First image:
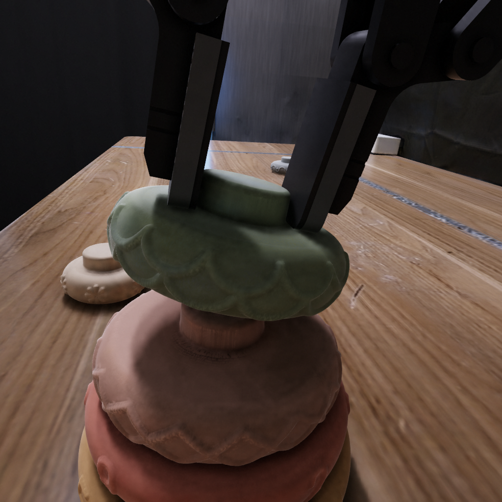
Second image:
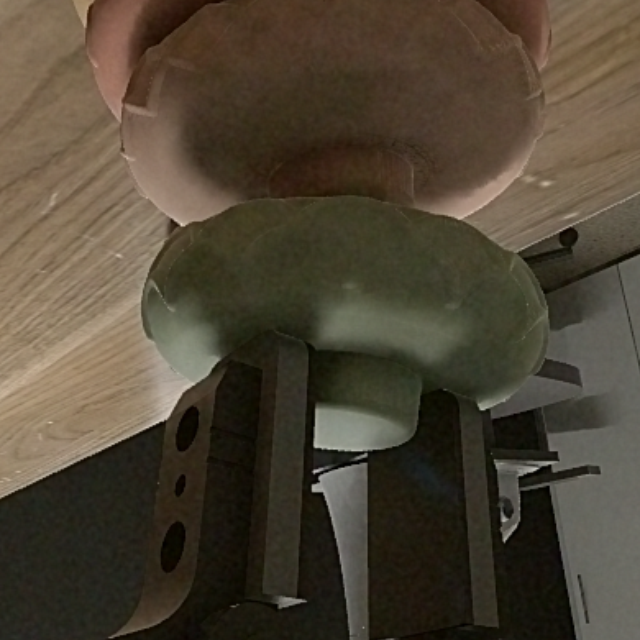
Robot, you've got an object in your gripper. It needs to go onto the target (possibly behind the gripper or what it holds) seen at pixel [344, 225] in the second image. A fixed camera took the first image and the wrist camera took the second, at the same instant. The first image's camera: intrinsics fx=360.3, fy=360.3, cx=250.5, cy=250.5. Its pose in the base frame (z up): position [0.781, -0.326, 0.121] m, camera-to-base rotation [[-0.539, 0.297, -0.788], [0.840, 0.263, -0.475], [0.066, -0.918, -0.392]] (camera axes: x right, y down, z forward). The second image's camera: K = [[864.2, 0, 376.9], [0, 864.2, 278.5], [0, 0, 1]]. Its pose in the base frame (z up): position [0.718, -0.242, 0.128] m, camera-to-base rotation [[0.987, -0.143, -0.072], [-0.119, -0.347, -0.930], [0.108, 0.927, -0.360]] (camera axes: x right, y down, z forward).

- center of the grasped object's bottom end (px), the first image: (225, 267)
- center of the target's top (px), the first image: (223, 300)
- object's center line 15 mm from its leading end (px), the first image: (237, 219)
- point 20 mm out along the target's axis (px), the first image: (226, 239)
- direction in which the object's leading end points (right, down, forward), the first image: [-0.24, 0.92, 0.30]
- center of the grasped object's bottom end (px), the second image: (350, 283)
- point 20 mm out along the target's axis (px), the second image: (355, 332)
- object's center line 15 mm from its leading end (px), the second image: (342, 364)
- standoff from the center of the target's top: 11 mm
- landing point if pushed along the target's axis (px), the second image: (344, 225)
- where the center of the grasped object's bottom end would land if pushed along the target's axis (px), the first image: (223, 300)
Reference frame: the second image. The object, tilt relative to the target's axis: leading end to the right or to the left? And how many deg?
10 degrees right
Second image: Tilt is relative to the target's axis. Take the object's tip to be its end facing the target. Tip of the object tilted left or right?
Right
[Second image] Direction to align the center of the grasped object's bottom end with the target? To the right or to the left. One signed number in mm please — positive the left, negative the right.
0
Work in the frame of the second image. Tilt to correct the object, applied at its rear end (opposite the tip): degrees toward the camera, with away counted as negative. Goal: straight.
-5°
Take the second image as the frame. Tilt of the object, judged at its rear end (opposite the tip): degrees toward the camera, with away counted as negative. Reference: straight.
5°
